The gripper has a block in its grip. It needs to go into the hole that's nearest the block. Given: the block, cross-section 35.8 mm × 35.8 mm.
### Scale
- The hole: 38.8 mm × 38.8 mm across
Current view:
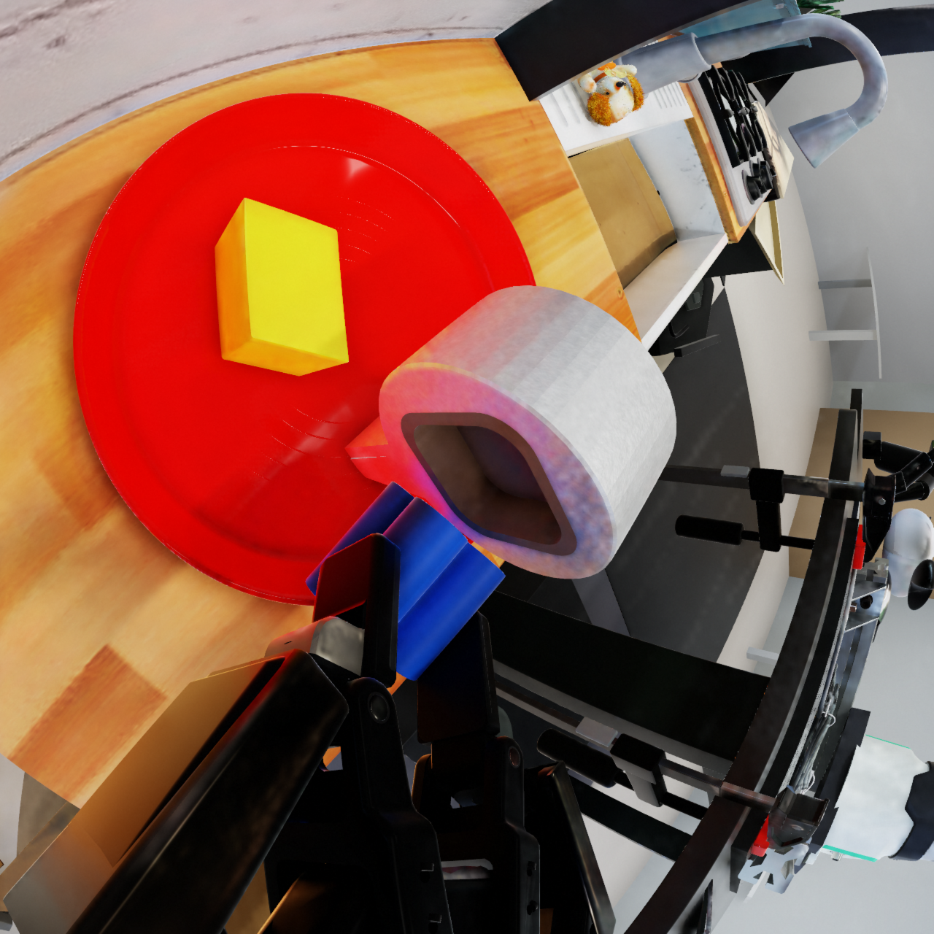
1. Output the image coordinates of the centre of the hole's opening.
(484, 485)
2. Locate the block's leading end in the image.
(447, 528)
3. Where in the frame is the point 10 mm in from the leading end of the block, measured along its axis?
(424, 554)
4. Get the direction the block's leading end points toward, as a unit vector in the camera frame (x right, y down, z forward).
[0.64, -0.74, 0.20]
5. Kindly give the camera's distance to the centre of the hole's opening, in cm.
12.1 cm
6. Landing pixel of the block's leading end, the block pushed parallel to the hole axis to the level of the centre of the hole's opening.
(462, 510)
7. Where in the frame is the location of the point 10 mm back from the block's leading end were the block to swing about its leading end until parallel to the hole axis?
(425, 553)
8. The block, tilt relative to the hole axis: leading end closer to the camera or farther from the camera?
closer
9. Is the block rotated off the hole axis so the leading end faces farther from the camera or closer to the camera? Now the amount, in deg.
16 degrees closer
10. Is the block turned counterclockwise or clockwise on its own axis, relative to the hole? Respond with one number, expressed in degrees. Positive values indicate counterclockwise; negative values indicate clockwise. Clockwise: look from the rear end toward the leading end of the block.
+4
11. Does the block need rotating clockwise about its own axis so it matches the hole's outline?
yes
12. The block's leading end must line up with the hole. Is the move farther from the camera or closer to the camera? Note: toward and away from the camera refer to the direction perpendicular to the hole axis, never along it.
closer
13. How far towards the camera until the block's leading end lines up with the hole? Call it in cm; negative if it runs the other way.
+2.1
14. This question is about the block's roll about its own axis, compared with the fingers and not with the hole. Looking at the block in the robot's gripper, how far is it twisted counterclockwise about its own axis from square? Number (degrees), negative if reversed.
+4
